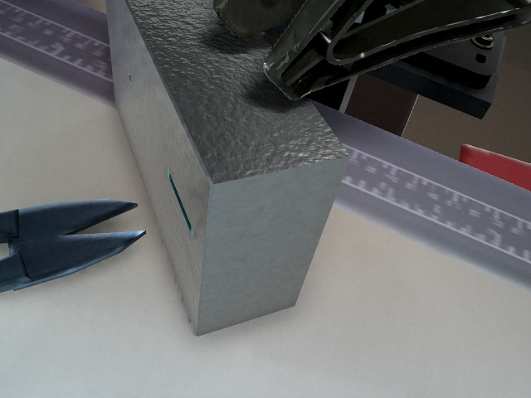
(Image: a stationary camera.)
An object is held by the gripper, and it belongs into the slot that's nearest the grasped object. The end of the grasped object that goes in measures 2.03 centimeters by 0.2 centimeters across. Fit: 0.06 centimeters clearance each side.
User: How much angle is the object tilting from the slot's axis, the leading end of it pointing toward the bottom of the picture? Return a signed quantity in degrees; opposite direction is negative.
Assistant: -1
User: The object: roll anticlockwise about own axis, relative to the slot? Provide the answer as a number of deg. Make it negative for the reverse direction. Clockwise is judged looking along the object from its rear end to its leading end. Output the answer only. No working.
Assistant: -7
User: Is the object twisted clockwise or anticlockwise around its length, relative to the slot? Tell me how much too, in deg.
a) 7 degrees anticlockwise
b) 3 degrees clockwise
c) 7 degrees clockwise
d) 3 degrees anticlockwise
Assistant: c
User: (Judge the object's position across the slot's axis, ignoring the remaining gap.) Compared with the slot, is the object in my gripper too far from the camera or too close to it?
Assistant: It's too far from the camera.
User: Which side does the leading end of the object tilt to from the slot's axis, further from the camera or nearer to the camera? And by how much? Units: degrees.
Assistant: Nearer, 1 degree
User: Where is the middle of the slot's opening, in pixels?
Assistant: [179, 201]
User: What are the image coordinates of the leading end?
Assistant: [141, 218]
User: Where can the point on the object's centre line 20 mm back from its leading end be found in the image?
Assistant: [71, 235]
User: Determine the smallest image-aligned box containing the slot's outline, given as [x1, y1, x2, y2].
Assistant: [169, 172, 191, 233]
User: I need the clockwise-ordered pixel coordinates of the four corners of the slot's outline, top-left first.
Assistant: [169, 172], [191, 226], [190, 233], [169, 179]
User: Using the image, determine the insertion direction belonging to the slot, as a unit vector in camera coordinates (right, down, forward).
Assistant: [0.91, -0.20, 0.36]
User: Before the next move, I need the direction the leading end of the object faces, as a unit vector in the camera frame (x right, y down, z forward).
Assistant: [0.91, -0.23, 0.34]
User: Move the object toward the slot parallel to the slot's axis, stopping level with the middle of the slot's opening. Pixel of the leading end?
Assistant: [175, 211]
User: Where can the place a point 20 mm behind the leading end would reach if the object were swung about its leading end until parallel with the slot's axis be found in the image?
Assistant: [71, 233]
